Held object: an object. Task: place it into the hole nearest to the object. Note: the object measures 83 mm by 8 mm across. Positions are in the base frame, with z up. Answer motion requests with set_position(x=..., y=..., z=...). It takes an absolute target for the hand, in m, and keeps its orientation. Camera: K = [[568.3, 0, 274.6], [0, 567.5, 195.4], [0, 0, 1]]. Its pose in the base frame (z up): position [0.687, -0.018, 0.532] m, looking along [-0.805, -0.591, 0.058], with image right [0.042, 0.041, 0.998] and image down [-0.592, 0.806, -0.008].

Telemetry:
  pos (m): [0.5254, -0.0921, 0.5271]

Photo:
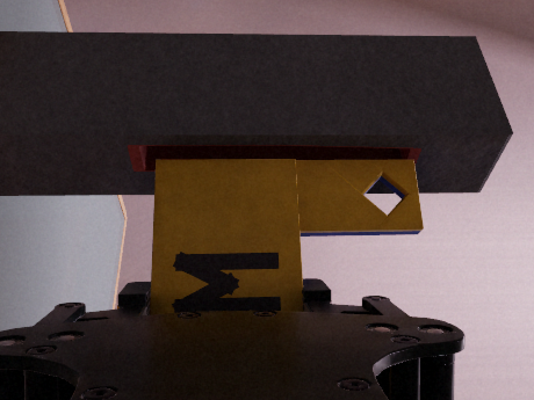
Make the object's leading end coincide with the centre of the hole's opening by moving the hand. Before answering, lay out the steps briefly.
Now at [0.5254, -0.0921, 0.5271]
Move by [-0.0007, -0.0028, -0.0032]
x: 0.5254 - 0.0007 = 0.5247
y: -0.0921 - 0.0028 = -0.0949
z: 0.5271 - 0.0032 = 0.5239
So: set_position(x=0.5247, y=-0.0949, z=0.5239)
